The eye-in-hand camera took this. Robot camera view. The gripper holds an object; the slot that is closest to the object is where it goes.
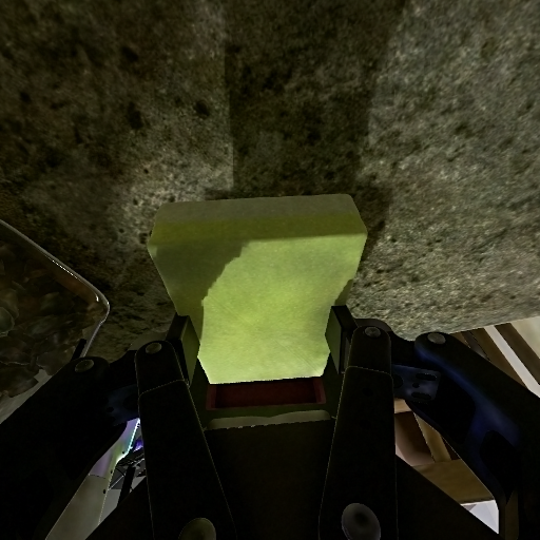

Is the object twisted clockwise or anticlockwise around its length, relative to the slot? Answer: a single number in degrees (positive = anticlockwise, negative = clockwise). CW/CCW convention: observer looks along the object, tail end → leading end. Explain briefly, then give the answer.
Across its leading end, its midline runs from (211, 368) to (318, 360)
Matched to the slot, that would run from (211, 367) to (319, 360)
So it's rolled about 1° anticlockwise
=> +1

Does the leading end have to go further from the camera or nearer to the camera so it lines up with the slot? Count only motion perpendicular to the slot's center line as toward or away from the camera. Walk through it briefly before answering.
Leading end at (265, 364), slot at (265, 387)
Gap along the axis ≈ 22.2 mm
Pushed straight in, it lands at (265, 382)
Its miss has a component of 5.3 px further from the camera
Scale that way ≈ 1.42 px/mm
Offset = 5.3 / 1.42 = 3.7 mm
=> Nearer

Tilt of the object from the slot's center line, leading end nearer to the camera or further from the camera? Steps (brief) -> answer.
Leading end at (265, 364)
50 mm back along its center line: (263, 322)
If it were straight, that would be at (264, 310)
The difference has a component of 11.0 px nearer to the camera
At about 1.54 px/mm, that's 11.0 / 1.54 = 7.1 mm
Its tail end leans asin(7.1 / 50) = 8° that way, so its leading end points further from the camera
=> Further
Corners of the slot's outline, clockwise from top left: (213, 373), (315, 368), (321, 402), (209, 408)
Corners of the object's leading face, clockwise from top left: (212, 351), (315, 344), (322, 377), (210, 385)
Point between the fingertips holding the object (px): (262, 302)
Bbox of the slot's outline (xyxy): [209, 368, 321, 408]
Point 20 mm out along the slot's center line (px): (265, 371)
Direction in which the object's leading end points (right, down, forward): [0.01, 0.66, 0.75]
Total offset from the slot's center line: 3.8 mm
